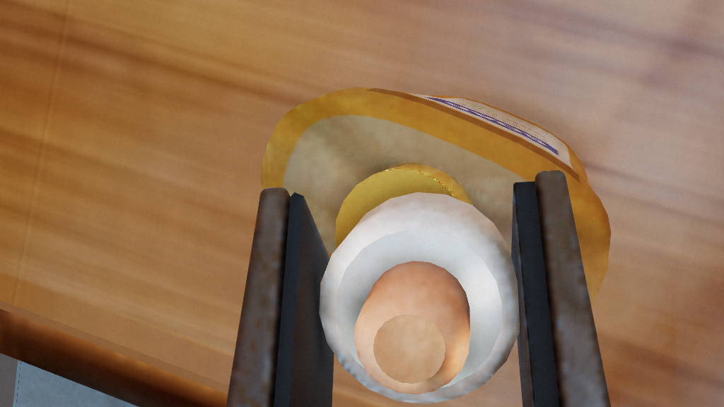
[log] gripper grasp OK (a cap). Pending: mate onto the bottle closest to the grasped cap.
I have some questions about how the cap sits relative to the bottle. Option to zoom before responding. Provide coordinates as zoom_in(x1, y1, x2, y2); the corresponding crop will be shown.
zoom_in(260, 27, 640, 407)
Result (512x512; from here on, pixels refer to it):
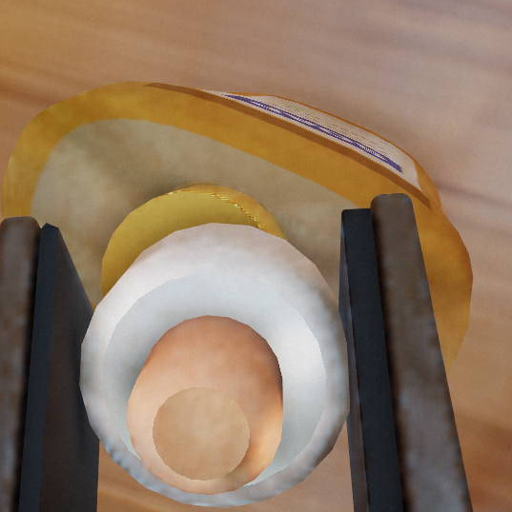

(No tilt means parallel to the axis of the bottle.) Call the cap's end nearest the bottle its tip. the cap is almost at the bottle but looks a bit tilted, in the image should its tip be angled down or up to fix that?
its tip should be angled down.

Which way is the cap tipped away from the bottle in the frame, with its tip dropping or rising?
rising

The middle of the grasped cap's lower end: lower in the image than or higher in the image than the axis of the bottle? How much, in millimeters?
6.1 mm lower

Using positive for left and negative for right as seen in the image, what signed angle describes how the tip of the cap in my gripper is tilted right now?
6°

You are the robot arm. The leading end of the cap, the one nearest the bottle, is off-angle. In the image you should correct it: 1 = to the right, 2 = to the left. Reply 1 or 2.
1

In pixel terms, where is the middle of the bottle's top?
(188, 282)

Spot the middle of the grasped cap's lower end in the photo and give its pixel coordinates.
(222, 341)

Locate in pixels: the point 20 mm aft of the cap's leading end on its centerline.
(211, 385)

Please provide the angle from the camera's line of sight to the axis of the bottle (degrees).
14

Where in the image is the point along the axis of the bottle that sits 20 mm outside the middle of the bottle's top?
(155, 308)

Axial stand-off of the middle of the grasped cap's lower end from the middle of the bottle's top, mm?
Can't tell exactly from nearly end-on: roughly 0 to 12 mm. A look from the side would settle it.

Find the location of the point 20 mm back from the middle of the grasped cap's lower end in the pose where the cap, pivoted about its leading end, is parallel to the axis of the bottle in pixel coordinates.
(192, 379)

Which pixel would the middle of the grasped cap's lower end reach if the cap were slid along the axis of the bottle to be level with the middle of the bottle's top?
(231, 328)
